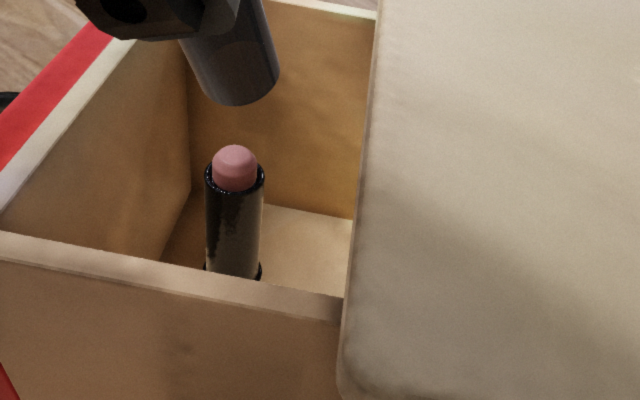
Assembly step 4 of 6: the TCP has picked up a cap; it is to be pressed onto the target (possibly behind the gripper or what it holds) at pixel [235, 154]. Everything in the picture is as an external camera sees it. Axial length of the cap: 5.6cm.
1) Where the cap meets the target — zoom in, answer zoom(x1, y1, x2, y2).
zoom(100, 0, 340, 240)
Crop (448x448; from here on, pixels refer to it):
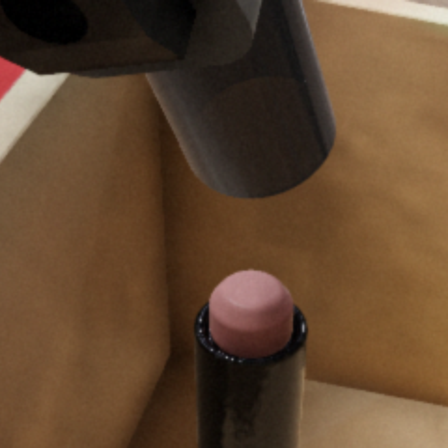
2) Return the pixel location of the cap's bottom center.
(260, 135)
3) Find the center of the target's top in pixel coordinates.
(252, 287)
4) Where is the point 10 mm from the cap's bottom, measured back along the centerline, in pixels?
(239, 79)
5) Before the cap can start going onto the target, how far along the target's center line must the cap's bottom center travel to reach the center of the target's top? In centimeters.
2.4 cm
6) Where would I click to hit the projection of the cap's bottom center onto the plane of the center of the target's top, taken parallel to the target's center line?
(254, 285)
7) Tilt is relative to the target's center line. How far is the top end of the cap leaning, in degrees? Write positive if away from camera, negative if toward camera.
-19.7°
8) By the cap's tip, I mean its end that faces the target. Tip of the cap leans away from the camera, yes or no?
Yes
